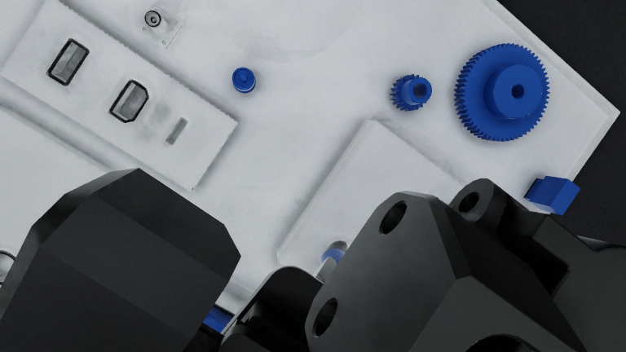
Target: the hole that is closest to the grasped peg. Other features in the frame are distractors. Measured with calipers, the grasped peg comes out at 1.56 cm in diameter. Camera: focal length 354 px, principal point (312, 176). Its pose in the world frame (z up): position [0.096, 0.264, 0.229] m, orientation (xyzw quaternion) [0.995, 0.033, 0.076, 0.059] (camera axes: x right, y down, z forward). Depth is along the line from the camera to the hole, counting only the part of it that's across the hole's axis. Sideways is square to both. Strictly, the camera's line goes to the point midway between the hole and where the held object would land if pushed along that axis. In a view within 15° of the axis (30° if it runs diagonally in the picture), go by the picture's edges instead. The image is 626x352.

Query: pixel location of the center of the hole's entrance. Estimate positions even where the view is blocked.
(339, 253)
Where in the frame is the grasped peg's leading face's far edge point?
(340, 272)
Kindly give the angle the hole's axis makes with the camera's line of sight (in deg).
23
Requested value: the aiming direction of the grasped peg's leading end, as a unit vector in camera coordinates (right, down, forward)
[-0.05, -0.16, 0.99]
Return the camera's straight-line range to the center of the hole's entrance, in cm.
22.8 cm
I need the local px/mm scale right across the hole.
1.6
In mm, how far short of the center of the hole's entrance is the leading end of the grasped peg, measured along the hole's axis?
21.2 mm
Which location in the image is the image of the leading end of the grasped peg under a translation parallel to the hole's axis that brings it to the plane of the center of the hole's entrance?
(327, 248)
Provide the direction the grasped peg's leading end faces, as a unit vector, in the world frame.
[0.09, 0.04, -1.00]
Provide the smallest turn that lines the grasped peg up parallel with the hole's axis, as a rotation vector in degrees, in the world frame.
[-2, 5, 0]
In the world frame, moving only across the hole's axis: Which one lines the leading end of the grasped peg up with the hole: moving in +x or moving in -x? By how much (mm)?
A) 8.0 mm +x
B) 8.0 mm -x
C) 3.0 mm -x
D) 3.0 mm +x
A
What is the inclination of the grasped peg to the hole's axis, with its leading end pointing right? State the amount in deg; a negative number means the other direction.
6
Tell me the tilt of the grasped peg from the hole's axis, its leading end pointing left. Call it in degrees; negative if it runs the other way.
-6
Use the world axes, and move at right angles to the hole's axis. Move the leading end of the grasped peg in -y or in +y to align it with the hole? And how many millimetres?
3.0 mm -y
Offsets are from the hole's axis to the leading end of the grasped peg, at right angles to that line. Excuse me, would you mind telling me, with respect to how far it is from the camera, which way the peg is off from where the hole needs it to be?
Too near the camera
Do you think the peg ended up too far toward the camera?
Yes
